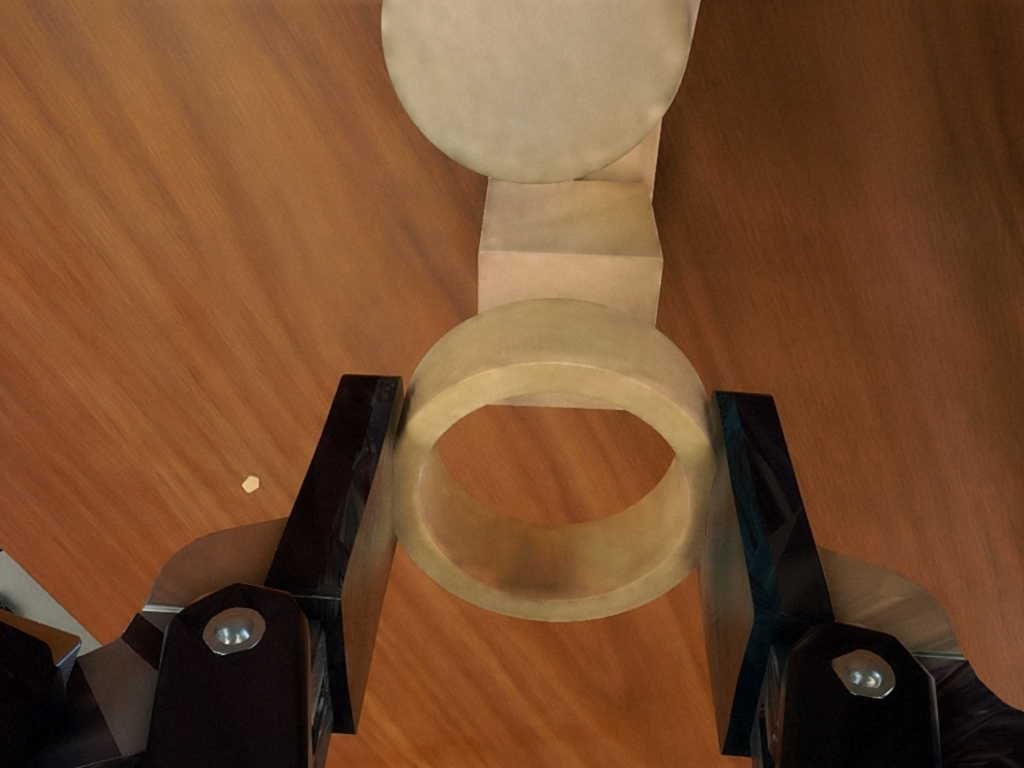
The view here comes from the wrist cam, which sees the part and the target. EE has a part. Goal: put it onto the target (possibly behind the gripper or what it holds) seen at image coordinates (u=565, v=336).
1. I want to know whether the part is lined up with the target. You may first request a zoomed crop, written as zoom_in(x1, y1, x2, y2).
zoom_in(320, 100, 800, 580)
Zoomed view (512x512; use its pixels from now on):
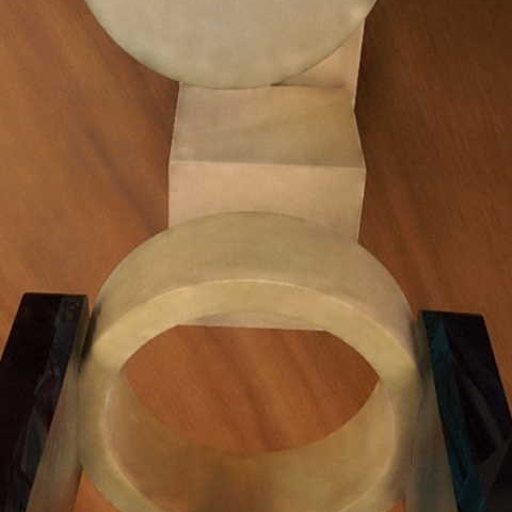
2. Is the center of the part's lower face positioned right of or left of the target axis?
left
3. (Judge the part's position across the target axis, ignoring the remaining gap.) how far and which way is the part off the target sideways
1.6 mm left
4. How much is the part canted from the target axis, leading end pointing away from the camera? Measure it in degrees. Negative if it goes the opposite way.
0
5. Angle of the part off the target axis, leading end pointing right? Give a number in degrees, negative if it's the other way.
+1
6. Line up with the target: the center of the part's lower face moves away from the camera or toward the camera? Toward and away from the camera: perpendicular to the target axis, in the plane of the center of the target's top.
away
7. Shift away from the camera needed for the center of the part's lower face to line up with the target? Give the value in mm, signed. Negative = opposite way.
+3.1
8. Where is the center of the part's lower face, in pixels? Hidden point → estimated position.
(251, 351)
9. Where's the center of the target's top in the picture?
(262, 252)
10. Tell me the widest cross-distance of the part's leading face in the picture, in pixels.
328 px
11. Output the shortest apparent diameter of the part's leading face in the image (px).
262 px
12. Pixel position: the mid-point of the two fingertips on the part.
(249, 361)
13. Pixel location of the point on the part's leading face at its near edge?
(249, 207)
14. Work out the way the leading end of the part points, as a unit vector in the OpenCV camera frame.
[0.06, -0.56, 0.83]
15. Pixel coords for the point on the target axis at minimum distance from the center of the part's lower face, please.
(264, 371)
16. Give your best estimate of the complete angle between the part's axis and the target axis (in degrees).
1°
